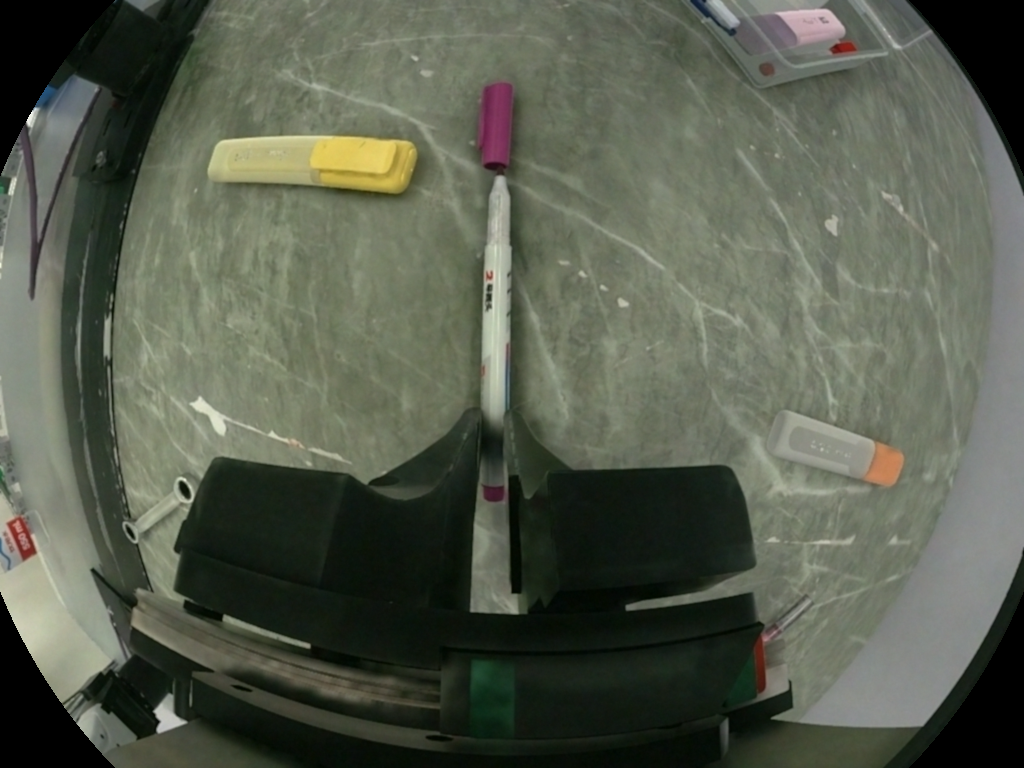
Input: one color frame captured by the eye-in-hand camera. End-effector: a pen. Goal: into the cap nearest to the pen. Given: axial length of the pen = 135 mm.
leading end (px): (500, 165)
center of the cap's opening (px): (495, 166)
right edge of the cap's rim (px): (506, 166)
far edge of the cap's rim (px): (494, 170)
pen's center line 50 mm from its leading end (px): (497, 284)
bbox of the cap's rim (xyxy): [483, 162, 506, 170]
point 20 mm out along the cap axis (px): (492, 210)
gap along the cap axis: 1.4 mm
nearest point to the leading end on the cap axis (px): (494, 169)

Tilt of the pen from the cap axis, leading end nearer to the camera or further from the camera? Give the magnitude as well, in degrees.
further, 3.8°

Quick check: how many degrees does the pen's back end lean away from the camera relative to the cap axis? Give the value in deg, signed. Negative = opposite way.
-3.8

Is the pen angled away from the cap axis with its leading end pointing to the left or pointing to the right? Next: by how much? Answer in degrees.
left, 0.9°

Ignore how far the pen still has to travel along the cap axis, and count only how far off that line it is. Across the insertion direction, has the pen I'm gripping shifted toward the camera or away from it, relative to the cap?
It has shifted toward the camera.

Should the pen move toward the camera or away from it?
away

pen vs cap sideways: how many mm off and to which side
2.2 mm, right

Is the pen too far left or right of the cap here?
right
